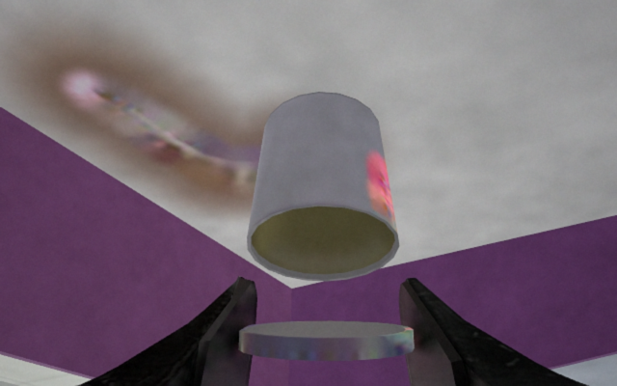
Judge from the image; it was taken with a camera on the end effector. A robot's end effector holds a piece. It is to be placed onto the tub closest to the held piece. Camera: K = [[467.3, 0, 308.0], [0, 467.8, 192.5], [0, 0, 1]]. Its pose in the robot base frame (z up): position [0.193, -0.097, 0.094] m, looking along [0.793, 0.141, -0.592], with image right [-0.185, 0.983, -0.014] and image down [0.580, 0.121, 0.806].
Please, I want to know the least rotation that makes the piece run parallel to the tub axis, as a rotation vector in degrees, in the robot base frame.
[6, -25, 0]

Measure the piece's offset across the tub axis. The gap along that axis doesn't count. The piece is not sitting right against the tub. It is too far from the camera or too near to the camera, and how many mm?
Too far from the camera, by 8.5 mm.

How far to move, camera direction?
8.5 mm toward the camera.

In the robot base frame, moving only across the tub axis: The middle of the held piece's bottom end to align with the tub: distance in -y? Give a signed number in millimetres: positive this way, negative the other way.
2.4

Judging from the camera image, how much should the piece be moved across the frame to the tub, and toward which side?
0.6 mm toward the left

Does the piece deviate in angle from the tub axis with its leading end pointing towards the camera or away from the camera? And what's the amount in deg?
Towards, 26 deg

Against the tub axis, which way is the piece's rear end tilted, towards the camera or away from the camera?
Away

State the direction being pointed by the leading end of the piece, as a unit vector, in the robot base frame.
[-0.42, -0.09, -0.90]

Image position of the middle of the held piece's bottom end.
(325, 328)

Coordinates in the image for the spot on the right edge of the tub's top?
(371, 247)

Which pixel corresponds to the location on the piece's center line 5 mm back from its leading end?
(325, 346)

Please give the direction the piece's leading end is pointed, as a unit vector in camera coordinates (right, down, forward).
[0.00, -0.98, 0.19]

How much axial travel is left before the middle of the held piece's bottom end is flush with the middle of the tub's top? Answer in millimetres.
20.6 mm

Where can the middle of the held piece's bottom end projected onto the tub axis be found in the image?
(322, 316)

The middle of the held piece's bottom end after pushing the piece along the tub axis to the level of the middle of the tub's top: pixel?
(324, 261)

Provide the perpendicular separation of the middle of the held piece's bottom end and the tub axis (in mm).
8.5 mm
